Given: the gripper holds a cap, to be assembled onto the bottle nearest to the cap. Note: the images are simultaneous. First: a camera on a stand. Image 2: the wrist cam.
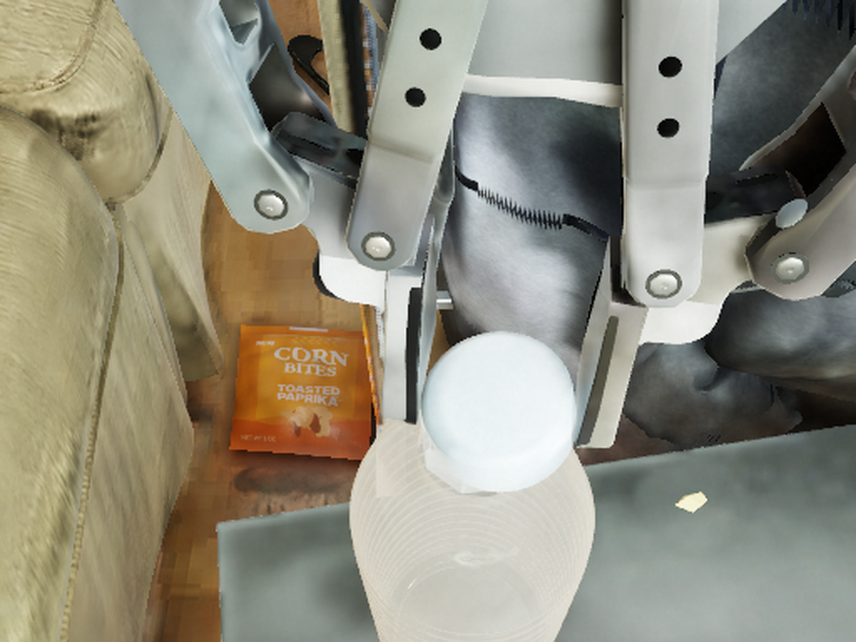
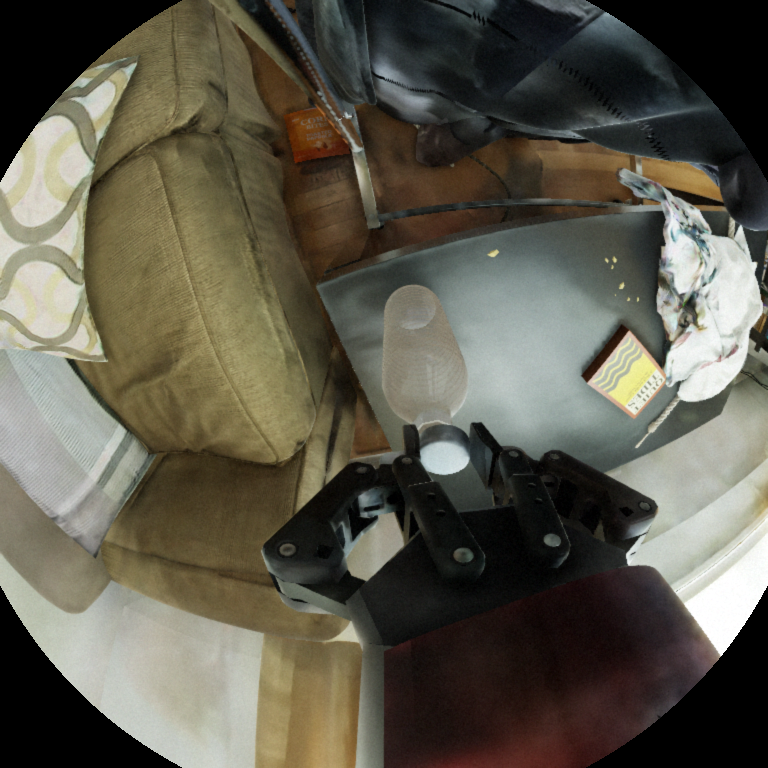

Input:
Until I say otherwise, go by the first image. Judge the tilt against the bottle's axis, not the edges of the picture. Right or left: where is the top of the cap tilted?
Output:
left
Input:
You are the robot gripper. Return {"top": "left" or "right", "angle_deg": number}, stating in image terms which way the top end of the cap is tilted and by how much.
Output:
{"top": "left", "angle_deg": 11}
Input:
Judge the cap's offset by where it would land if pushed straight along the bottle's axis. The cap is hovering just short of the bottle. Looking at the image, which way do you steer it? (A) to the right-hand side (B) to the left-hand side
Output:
B
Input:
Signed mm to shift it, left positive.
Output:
6 mm
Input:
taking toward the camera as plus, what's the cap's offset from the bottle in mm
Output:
+1 mm
